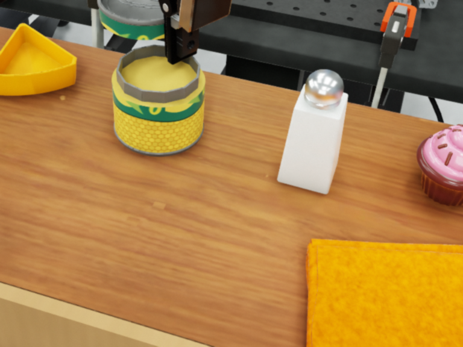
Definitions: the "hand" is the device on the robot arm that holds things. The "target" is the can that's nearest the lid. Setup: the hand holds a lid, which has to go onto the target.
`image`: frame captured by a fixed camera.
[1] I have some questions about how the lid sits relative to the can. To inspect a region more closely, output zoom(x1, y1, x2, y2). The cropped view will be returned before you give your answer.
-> zoom(50, 0, 240, 190)
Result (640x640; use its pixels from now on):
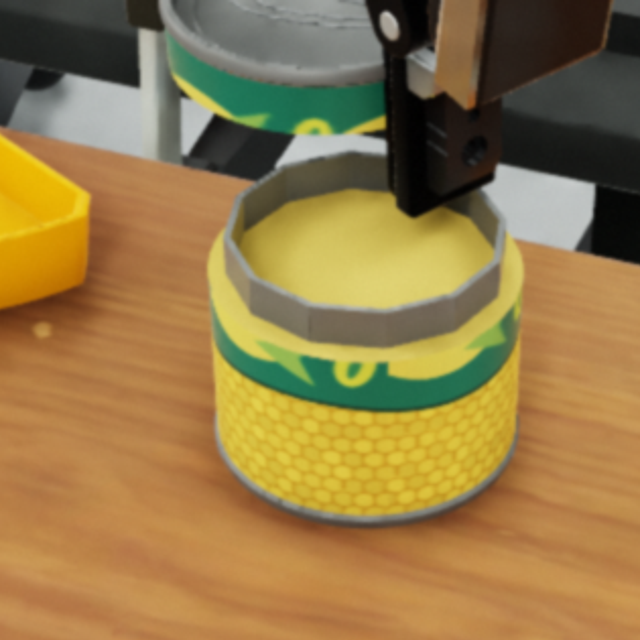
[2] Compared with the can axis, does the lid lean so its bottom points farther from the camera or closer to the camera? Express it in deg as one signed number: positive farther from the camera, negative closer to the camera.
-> 0
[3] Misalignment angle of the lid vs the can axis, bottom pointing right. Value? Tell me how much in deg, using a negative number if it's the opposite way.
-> +1
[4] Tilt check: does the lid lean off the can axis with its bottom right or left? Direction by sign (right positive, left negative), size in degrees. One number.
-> +1
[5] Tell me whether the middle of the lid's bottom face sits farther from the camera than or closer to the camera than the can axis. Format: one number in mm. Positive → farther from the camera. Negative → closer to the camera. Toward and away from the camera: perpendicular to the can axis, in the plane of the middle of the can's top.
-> +34.4
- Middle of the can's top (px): (366,228)
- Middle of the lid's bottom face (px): (325,49)
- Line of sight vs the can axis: 55°
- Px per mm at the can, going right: 5.1
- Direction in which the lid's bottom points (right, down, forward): [-0.04, 0.72, 0.69]
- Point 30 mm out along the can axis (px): (365,95)
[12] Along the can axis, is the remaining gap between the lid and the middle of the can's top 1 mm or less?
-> No
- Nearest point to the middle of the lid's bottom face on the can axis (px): (365,143)
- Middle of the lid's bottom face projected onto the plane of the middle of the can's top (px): (327,132)
